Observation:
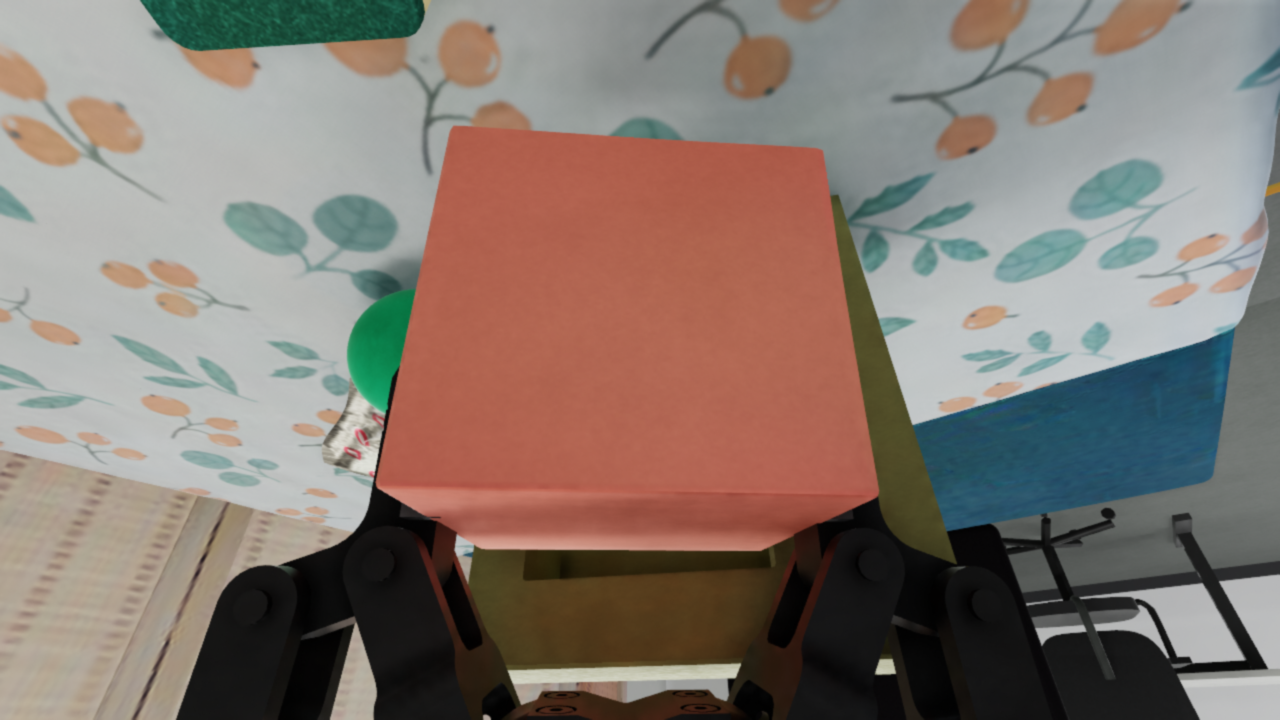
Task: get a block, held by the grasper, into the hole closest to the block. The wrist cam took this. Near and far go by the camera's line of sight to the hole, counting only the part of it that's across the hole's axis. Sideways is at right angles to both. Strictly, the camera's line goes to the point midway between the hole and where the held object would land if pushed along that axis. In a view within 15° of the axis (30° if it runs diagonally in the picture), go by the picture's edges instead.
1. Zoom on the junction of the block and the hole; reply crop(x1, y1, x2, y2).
crop(340, 40, 920, 620)
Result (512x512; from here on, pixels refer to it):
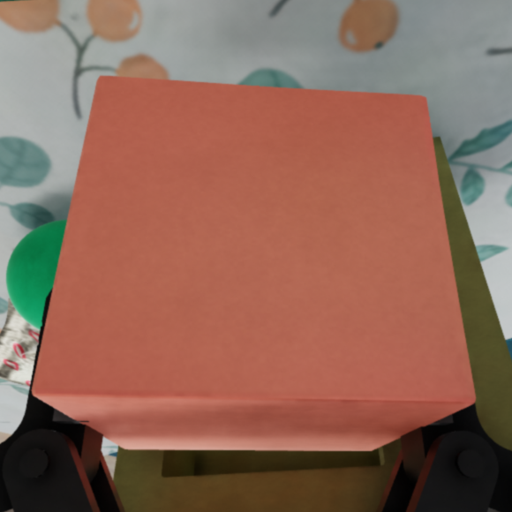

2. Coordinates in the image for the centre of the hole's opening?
(268, 371)

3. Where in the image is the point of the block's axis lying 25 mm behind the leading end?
(256, 306)

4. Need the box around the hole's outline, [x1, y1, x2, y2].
[161, 281, 385, 477]

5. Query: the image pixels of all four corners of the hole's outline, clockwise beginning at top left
(179, 301), (359, 281), (385, 465), (161, 477)

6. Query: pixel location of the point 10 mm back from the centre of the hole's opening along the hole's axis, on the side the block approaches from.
(262, 359)

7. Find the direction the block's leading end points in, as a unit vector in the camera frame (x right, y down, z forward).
[-0.08, 0.43, 0.90]

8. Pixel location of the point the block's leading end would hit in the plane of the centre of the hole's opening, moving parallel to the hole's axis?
(267, 371)

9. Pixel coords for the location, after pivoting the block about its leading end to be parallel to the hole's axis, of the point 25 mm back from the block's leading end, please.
(232, 294)

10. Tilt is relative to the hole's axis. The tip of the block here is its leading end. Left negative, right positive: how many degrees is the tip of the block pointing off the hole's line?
-10°

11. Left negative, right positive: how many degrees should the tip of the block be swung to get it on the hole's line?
10°

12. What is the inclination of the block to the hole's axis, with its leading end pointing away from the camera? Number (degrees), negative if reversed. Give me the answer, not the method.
+14

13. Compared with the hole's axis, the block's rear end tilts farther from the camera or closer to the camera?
Closer

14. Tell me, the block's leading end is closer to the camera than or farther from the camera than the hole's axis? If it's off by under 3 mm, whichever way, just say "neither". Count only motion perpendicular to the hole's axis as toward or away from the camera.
neither

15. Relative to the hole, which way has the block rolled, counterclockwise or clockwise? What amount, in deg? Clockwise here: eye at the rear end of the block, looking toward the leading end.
1 deg clockwise
